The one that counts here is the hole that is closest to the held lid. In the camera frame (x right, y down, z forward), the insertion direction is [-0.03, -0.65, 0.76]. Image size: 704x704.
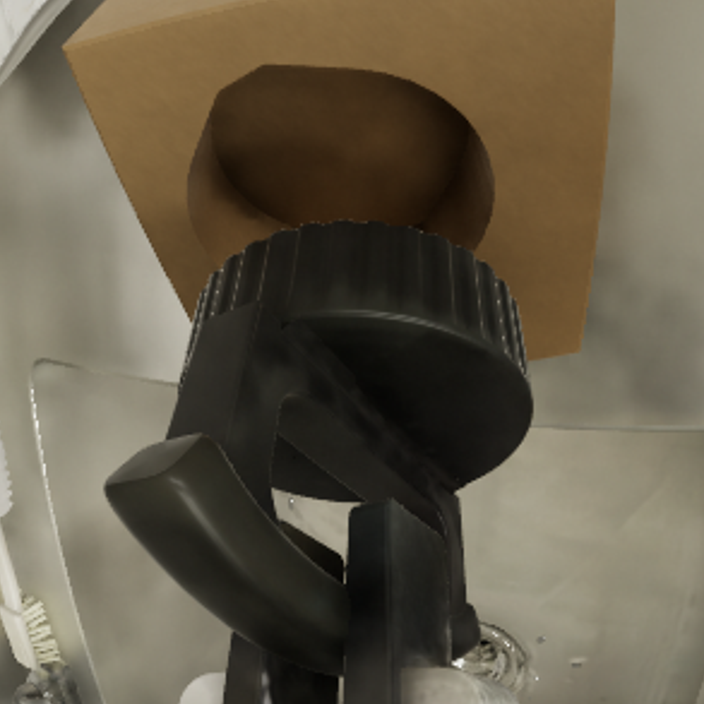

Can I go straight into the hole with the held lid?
Not yet. Tilt the held lid's tail end 4 degrees right, pivoting on its leading end. Shift the held lid 3 mm left and 13 mm toward the camera. Then guide it straight in.
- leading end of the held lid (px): [357, 344]
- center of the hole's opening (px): [341, 209]
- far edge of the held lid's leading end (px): [358, 429]
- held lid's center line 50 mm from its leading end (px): [345, 573]
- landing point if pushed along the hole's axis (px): [354, 252]
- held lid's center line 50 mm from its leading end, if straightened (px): [366, 574]
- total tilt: 4 degrees
